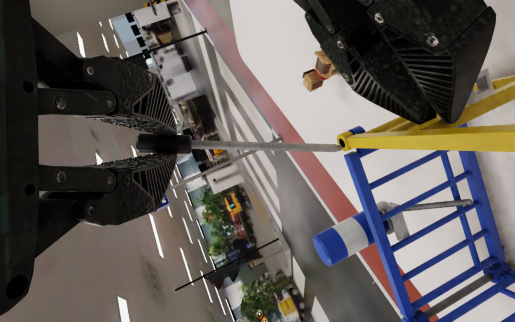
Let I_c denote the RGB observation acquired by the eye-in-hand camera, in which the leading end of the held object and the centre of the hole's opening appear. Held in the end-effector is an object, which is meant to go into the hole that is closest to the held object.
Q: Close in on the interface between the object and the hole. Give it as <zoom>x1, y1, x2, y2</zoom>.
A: <zoom>270, 100, 370, 200</zoom>
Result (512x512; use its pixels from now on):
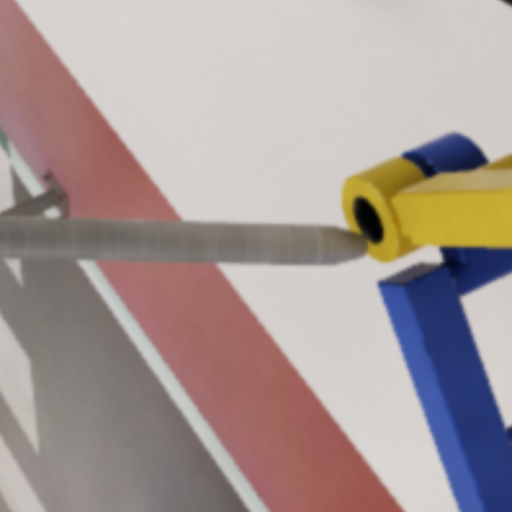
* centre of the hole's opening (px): (368, 220)
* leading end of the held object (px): (362, 246)
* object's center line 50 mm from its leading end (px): (34, 238)
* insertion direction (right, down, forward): [0.90, -0.40, 0.18]
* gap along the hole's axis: 2 mm
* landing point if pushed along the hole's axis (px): (375, 240)
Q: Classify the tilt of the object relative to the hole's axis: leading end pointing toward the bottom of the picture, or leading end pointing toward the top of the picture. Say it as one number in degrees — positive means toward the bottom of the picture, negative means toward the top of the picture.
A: +24
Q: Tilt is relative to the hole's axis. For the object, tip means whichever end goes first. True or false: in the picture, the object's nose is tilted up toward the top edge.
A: False
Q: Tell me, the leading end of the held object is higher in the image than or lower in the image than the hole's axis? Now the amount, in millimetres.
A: lower, 3 mm
